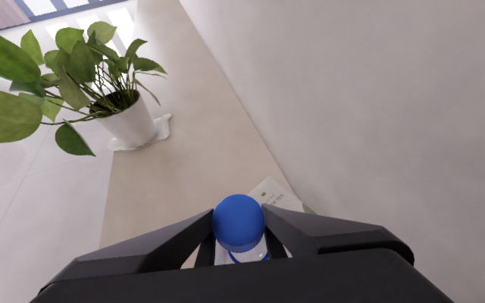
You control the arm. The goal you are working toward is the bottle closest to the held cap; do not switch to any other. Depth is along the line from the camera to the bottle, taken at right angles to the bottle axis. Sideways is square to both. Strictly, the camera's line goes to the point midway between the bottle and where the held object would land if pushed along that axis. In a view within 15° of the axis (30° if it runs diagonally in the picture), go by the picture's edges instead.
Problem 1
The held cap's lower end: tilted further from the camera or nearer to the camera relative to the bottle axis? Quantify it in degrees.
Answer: further, 2°
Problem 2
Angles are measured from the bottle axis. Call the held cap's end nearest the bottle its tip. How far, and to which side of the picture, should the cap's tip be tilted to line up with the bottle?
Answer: 5° to the right
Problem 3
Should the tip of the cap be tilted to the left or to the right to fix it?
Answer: The tip should be tilted to the right.
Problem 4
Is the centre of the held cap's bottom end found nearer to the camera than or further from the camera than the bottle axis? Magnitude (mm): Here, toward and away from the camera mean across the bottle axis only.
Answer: further, 5 mm
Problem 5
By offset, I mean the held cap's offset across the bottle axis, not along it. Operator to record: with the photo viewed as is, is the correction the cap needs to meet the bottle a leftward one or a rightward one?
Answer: Rightward
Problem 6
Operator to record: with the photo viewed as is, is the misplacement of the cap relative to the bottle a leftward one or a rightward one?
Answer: Leftward
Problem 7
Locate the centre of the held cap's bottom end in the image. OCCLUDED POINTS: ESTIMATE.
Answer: (239, 225)
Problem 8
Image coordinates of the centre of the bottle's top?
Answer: (247, 236)
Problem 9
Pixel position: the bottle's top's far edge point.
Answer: (239, 217)
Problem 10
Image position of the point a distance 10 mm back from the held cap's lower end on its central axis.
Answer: (238, 219)
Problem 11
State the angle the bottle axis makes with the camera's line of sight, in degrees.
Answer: 17°
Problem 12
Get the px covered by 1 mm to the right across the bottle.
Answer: 1.7
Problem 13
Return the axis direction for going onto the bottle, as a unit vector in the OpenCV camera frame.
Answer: [0.13, 0.64, 0.76]
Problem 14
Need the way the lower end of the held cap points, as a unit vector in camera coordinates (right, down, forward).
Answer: [0.04, 0.64, 0.77]
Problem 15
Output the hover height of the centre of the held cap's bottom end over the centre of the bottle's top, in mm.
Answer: 7 mm
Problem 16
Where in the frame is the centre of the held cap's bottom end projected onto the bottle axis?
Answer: (245, 232)
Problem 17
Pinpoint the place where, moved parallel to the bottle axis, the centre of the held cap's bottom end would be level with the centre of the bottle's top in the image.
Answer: (240, 229)
